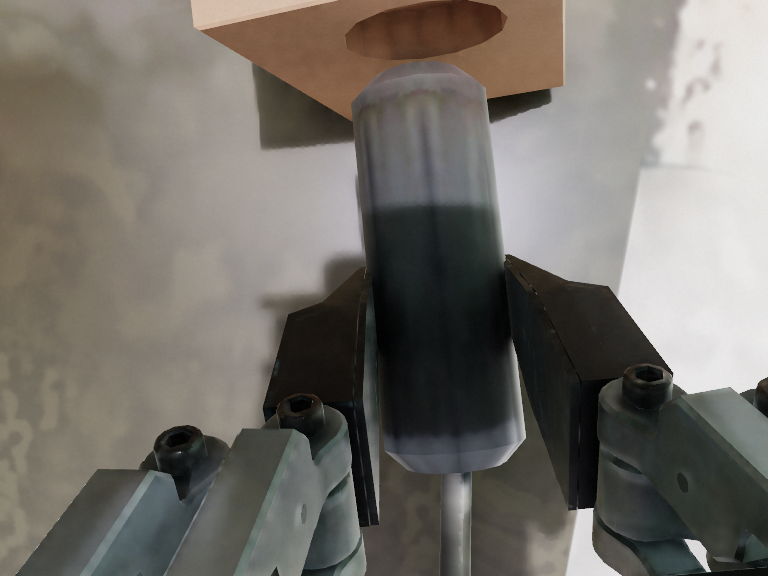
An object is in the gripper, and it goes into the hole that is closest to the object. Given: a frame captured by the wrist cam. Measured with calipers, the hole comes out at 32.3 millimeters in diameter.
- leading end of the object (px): [416, 80]
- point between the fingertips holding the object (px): [435, 272]
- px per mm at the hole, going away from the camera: 1.7
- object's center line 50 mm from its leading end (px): [437, 324]
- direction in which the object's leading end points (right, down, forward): [-0.08, -0.99, 0.08]
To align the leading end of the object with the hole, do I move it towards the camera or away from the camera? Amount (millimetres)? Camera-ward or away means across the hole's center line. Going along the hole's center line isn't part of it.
towards, 5.1 mm
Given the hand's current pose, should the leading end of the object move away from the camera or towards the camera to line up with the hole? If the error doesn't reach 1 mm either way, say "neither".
towards
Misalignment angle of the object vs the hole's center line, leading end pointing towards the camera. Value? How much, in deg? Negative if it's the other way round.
-6.6
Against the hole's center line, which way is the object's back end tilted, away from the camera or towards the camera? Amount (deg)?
towards, 6.6 deg
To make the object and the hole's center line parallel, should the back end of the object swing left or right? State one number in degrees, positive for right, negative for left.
0.8
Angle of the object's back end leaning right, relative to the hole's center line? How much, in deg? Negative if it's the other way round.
-0.8
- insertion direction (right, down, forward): [-0.10, -0.99, -0.03]
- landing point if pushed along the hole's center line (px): [413, 43]
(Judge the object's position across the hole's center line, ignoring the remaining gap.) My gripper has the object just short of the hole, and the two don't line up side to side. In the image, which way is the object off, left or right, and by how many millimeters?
Left, 2.5 mm
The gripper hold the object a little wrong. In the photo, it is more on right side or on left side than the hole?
Left side
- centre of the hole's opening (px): [424, 33]
